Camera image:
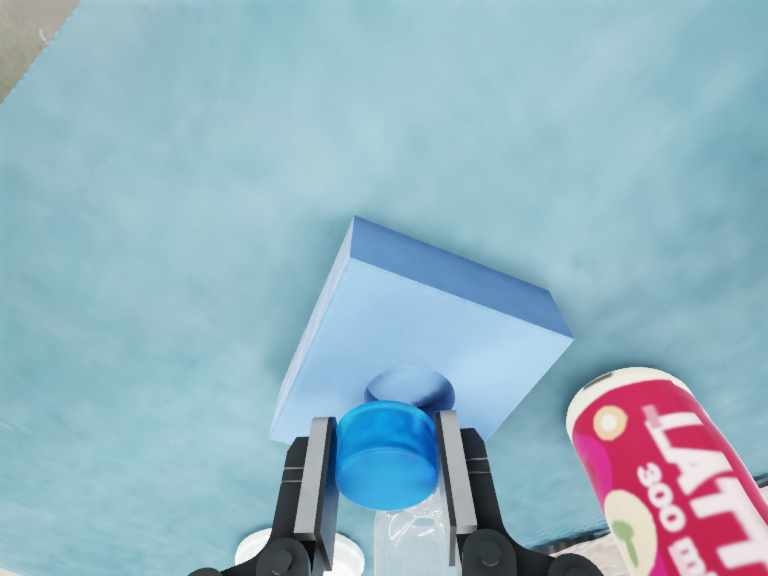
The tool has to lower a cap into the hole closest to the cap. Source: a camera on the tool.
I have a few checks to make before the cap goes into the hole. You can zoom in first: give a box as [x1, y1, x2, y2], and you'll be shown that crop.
[250, 270, 510, 530]
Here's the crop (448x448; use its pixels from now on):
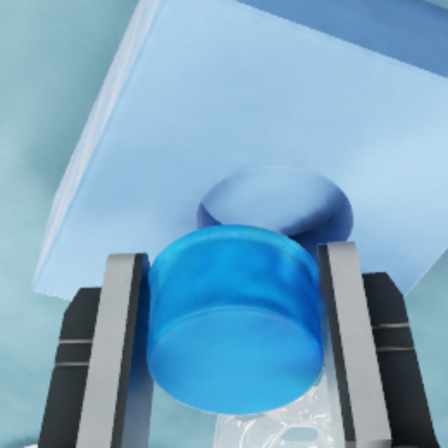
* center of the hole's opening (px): [274, 222]
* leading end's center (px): [234, 282]
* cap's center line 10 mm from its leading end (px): [235, 328]
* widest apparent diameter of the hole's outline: 157 px
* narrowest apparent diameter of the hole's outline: 108 px
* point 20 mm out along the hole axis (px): [279, 301]
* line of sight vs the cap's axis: 51 deg
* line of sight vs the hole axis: 48 deg
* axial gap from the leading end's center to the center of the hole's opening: 20.8 mm
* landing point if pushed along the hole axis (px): [233, 201]
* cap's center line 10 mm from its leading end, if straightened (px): [234, 329]
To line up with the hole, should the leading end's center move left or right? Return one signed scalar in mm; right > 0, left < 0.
+8.5
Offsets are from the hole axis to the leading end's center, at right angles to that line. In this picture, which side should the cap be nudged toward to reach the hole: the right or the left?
It should be nudged toward the right.
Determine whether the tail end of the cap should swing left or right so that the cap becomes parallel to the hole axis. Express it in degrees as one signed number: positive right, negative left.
-1
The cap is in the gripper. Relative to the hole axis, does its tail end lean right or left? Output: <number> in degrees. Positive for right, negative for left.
+1
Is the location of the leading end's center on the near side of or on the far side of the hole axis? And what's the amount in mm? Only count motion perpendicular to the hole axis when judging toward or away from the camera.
7.0 mm to the near side
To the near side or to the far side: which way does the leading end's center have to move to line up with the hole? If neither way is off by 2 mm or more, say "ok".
far side
